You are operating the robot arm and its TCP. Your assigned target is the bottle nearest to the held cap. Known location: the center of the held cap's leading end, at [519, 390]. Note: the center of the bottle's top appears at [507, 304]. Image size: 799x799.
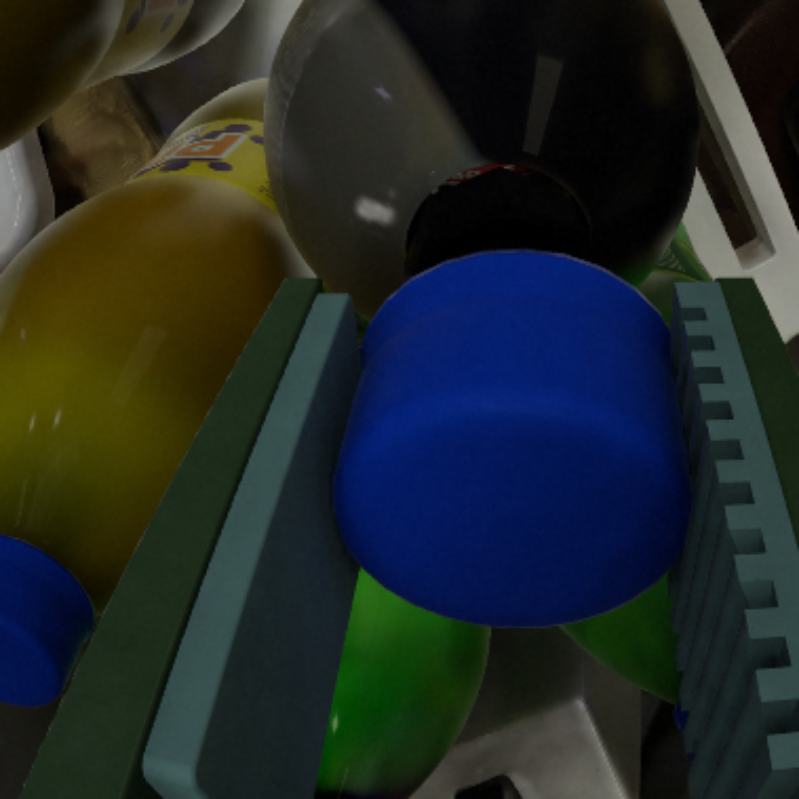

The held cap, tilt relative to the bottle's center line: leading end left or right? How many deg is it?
right, 7 deg
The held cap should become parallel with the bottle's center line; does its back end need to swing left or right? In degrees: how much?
right, 7 deg
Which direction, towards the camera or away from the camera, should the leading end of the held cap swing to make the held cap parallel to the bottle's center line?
away
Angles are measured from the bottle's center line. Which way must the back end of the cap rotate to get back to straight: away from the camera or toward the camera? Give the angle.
Toward the camera, 8°
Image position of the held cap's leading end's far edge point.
[538, 499]
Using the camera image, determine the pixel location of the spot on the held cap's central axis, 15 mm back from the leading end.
[512, 506]
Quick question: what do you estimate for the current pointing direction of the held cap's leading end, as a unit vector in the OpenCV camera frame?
[0.03, -0.52, 0.85]
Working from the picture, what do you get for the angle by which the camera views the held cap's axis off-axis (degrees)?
40 deg
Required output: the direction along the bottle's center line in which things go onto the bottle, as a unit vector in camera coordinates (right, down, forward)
[-0.08, -0.39, 0.92]
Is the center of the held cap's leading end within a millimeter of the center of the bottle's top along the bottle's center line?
no
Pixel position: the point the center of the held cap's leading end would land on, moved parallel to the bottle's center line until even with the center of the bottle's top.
[506, 304]
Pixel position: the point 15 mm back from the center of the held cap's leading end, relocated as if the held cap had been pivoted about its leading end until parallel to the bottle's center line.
[533, 486]
